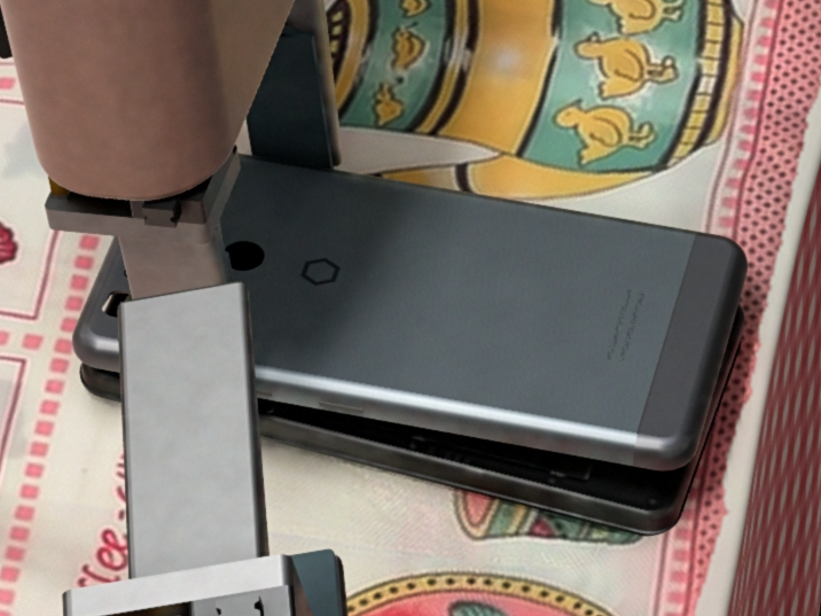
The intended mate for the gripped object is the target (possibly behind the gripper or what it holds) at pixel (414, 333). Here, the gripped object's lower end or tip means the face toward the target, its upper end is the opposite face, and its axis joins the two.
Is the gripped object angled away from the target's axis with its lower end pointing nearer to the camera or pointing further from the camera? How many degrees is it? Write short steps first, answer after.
If it were straight, the gripped object would be seen about 40° from end-on
It's seen about 45° from end-on
Its upper end leans 45 - 40 = 5° further from the camera, so its lower end points nearer to the camera
=> Nearer, 5°
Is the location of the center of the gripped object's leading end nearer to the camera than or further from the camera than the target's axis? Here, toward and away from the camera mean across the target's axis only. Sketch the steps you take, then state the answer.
Lower end at (412, 307), target at (414, 333)
Gap along the axis ≈ 8.7 mm
Pushed straight on, it lands at (411, 330)
Its miss has a component of 2.2 px further from the camera
Scale that way ≈ 3.19 px/mm
Offset = 2.2 / 3.19 = 0.7 mm
=> Further
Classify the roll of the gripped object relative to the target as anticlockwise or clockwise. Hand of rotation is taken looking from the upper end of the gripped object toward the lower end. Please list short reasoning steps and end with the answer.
Across its lower end, its midline runs from (110, 254) to (722, 362)
Matched to the target, that would run from (116, 241) to (718, 375)
So it's rolled about 3° anticlockwise
=> Anticlockwise
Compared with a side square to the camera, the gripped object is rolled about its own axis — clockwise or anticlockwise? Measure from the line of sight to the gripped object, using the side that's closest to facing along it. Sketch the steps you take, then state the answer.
Across its lower end, its midline runs from (110, 254) to (722, 362)
Square to the camera, that would run from (97, 307) to (728, 307)
So it's rolled about 14° clockwise
=> Clockwise
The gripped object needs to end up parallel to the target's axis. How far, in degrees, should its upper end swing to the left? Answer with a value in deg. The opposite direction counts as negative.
-1
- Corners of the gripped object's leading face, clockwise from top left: (154, 150), (753, 252), (689, 477), (63, 363)
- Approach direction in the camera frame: [0.02, 0.66, 0.75]
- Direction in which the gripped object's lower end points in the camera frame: [0.02, 0.72, 0.69]
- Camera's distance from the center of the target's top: 110.3 cm
